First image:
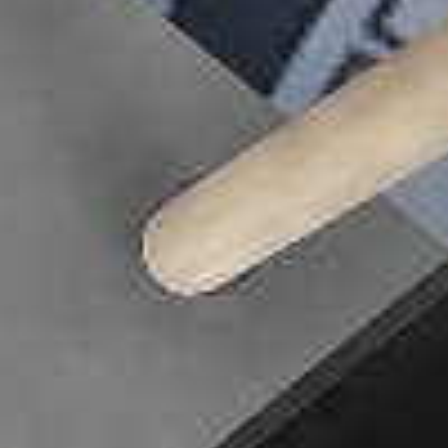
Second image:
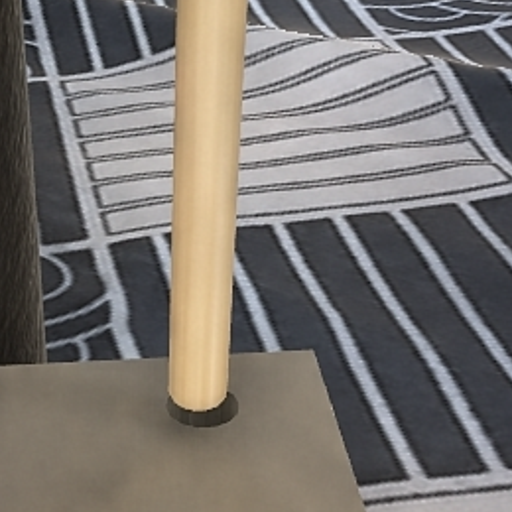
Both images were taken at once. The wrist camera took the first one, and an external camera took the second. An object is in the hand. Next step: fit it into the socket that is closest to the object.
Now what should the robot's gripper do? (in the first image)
Shift the object 1.7 mm to the right and 1.2 mm toward the top of the picture. Then slide it straight in.
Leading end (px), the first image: (186, 248)
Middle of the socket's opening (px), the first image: (206, 235)
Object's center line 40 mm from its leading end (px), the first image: (395, 117)
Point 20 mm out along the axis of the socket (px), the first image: (305, 161)
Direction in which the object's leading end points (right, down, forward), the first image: [-0.24, 0.33, 0.91]
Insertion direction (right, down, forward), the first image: [-0.25, 0.36, 0.90]
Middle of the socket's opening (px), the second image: (202, 405)
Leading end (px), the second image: (197, 396)
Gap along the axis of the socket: 2.4 mm
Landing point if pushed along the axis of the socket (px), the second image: (197, 419)
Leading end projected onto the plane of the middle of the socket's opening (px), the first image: (175, 257)
